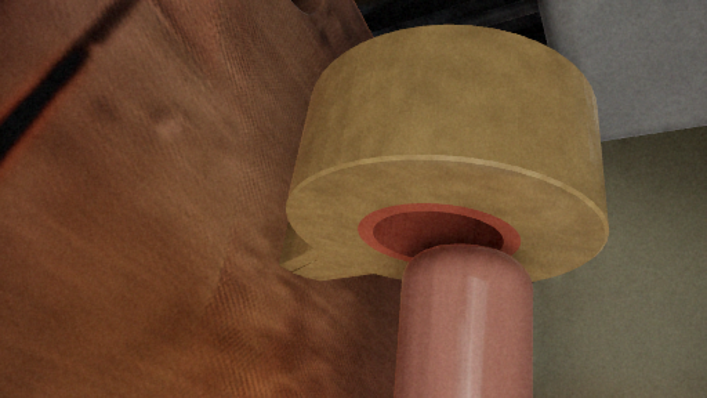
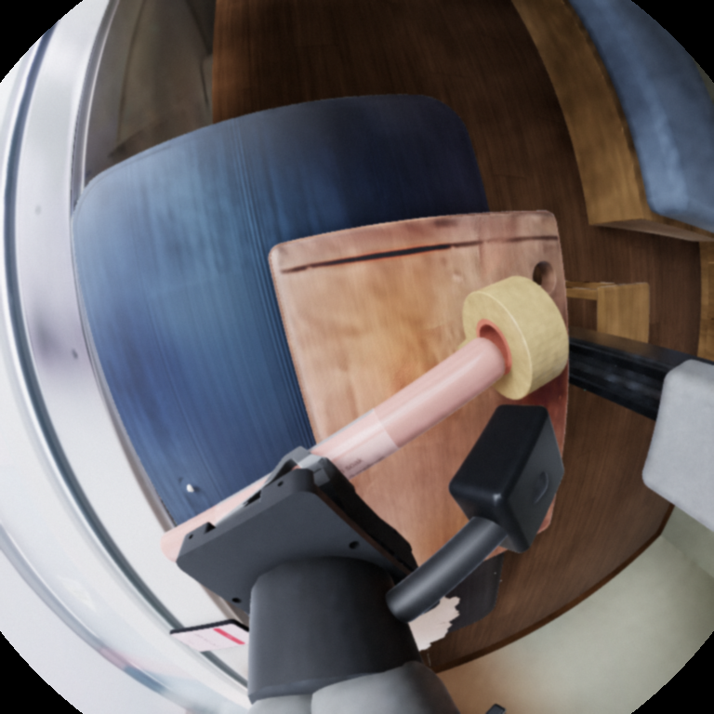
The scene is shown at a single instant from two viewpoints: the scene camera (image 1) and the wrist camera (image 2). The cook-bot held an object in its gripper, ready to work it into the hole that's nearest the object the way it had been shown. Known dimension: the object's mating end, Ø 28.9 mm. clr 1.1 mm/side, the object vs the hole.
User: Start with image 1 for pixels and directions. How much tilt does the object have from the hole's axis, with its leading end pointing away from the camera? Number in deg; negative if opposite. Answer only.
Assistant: -13
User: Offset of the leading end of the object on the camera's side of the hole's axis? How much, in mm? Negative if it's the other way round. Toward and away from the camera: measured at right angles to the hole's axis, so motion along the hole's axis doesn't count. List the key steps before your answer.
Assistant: Image 1: leading end at [466, 246], hole at [436, 239]
Image 2: leading end at [497, 351], hole at [493, 347]
Let g be the gap along the axis, d the offset away from image 1's camera, and s the offset to the right in image 1
s ≈ 7.1 mm
In image 1 it looks 0.9 mm out along the axis: 0.92 g + 0.38 d - 0.01 s = 0.9
In image 2 it looks 3.2 mm across the axis (down is positive): 0.7 d + 0.71 s = 3.2
Solving: g = 2.1 mm, d = -2.6 mm
=> 2.6
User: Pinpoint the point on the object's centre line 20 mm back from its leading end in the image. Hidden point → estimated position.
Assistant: [463, 335]
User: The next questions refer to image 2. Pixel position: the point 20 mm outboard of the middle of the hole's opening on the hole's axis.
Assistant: [467, 359]
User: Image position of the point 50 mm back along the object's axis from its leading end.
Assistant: [431, 398]
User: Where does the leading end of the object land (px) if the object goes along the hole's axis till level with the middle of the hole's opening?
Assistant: [499, 349]
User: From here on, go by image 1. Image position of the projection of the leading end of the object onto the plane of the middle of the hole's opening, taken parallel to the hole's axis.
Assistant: [467, 237]
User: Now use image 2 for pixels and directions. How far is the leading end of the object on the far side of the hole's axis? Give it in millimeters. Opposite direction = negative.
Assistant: -6.9
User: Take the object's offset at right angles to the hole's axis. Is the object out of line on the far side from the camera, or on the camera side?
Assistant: On the camera side, 6.9 mm.
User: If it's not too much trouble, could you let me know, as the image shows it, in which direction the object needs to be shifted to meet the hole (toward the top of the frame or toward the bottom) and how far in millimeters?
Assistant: Toward the top of the frame, 3.2 mm
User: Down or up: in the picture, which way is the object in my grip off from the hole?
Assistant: down
